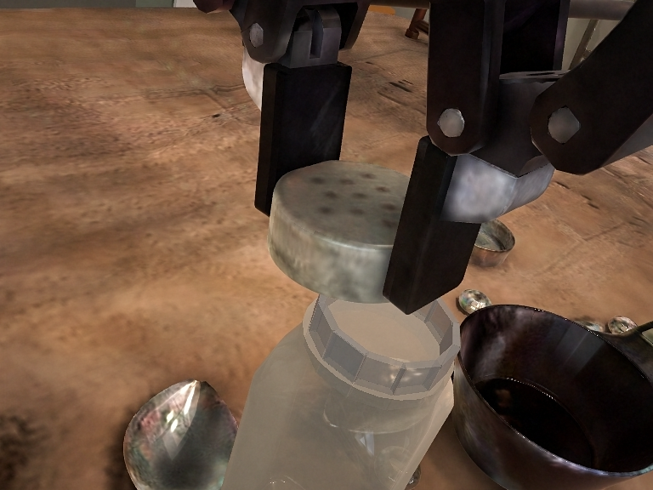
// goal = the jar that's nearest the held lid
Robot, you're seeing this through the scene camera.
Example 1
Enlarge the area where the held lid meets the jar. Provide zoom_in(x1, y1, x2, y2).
zoom_in(150, 90, 540, 480)
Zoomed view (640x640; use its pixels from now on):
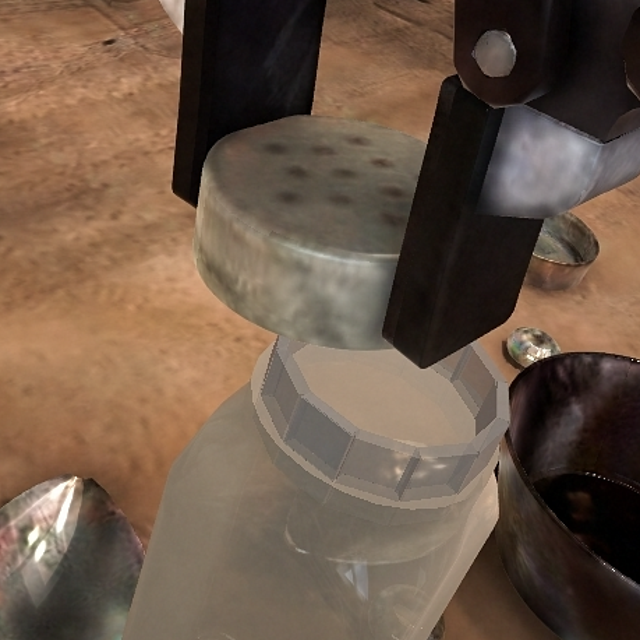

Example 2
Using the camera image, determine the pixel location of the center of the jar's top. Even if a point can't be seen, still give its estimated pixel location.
(395, 365)

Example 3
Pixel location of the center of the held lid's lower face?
(328, 268)

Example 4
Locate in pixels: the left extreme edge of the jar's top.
(281, 318)

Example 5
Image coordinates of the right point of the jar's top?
(511, 413)

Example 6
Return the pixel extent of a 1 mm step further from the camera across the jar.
4.2

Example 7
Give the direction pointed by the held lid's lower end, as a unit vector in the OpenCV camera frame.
[-0.16, 0.83, 0.54]

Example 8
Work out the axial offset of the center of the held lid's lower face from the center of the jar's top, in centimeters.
0.52 cm

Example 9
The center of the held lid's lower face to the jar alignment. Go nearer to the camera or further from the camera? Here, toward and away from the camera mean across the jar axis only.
Nearer

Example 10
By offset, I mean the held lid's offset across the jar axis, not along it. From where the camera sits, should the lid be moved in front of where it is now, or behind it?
in front

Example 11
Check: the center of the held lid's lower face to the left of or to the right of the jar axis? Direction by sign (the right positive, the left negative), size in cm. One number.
-1.43

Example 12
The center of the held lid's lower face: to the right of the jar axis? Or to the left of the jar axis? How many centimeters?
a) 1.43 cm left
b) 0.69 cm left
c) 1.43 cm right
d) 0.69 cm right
a

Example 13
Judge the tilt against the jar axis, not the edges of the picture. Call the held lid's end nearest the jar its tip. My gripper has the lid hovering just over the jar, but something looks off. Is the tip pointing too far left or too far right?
Too far right.

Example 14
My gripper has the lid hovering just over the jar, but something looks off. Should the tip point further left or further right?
Further left.
